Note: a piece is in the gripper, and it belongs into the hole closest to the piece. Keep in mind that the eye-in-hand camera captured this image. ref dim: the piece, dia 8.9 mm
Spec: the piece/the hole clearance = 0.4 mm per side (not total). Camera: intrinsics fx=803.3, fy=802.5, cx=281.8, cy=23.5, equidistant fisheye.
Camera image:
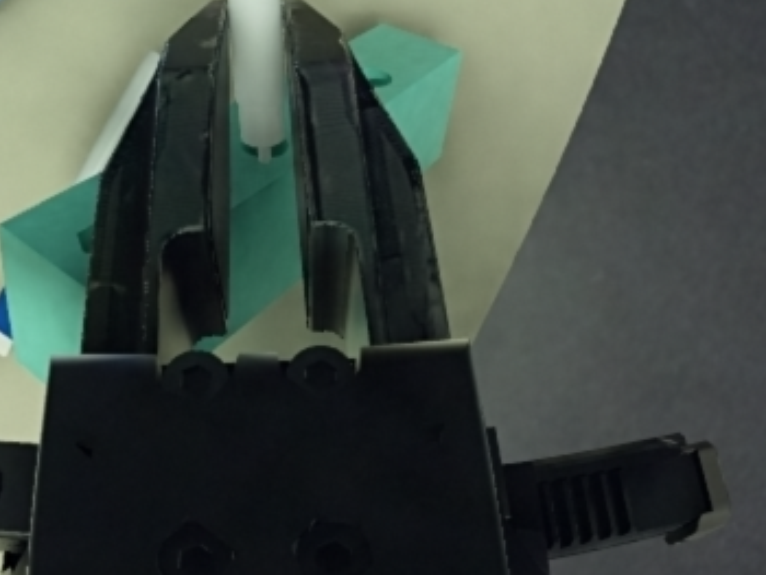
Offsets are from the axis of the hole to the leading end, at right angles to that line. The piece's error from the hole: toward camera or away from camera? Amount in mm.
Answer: Toward camera, 9 mm.
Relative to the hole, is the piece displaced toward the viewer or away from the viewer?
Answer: Toward the viewer
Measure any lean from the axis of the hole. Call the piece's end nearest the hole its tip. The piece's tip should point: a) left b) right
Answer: a
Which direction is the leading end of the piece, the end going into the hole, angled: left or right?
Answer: right
